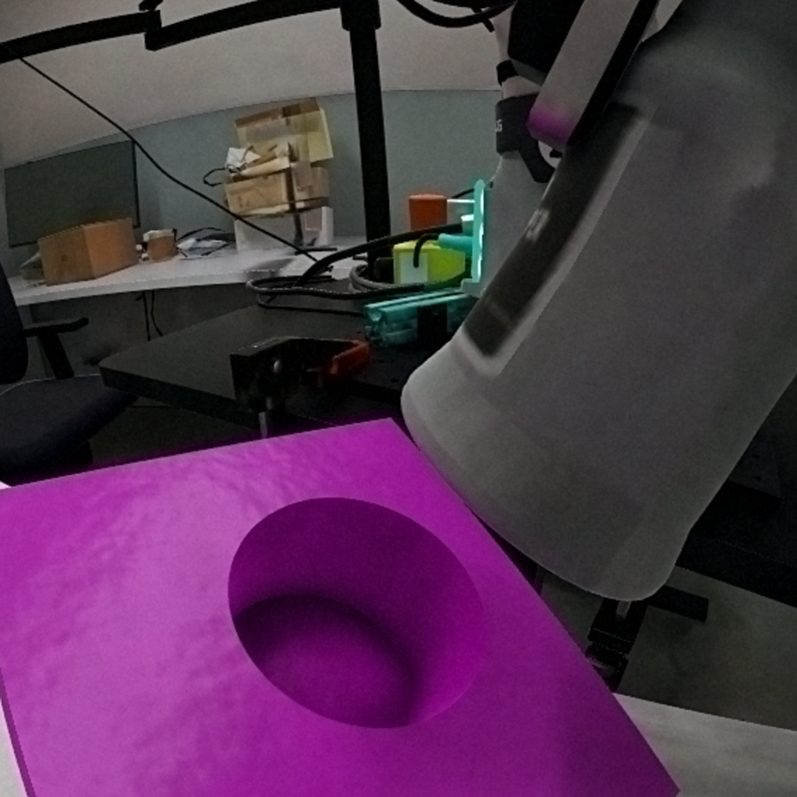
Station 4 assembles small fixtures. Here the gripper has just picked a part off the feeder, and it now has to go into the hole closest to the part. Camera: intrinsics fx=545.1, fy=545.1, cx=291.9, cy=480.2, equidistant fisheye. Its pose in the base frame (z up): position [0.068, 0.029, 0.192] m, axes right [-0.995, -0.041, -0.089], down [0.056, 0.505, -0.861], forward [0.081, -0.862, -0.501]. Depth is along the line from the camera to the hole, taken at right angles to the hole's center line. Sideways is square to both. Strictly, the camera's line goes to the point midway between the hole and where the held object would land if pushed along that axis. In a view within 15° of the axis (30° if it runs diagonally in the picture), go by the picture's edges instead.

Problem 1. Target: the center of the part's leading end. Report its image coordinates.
[537, 479]
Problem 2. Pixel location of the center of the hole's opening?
[365, 598]
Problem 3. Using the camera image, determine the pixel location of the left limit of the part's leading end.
[407, 386]
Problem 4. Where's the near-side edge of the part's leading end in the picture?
[513, 552]
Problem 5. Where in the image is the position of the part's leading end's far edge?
[550, 437]
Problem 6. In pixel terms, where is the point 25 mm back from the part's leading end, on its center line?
[644, 325]
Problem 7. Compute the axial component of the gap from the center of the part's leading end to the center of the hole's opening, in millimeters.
34.7
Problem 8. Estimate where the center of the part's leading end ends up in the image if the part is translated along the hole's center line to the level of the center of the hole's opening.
[435, 616]
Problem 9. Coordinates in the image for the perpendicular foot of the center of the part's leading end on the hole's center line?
[449, 450]
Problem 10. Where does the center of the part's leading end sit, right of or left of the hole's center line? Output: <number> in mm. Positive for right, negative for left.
12.1
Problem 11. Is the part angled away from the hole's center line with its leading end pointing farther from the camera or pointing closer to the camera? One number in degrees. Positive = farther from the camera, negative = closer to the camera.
-11.9
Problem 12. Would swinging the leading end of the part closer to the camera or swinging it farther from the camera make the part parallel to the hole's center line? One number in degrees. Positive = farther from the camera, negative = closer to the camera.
11.9
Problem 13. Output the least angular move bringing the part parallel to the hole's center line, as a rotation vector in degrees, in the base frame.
[-7, 9, -5]
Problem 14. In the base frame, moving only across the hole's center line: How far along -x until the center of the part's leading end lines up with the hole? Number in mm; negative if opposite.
-12.5
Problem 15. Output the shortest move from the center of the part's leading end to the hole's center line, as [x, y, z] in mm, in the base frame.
[12.5, -1.1, 4.5]
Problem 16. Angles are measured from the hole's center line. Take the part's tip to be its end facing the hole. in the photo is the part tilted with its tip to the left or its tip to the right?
left
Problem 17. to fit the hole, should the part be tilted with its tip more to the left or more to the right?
right
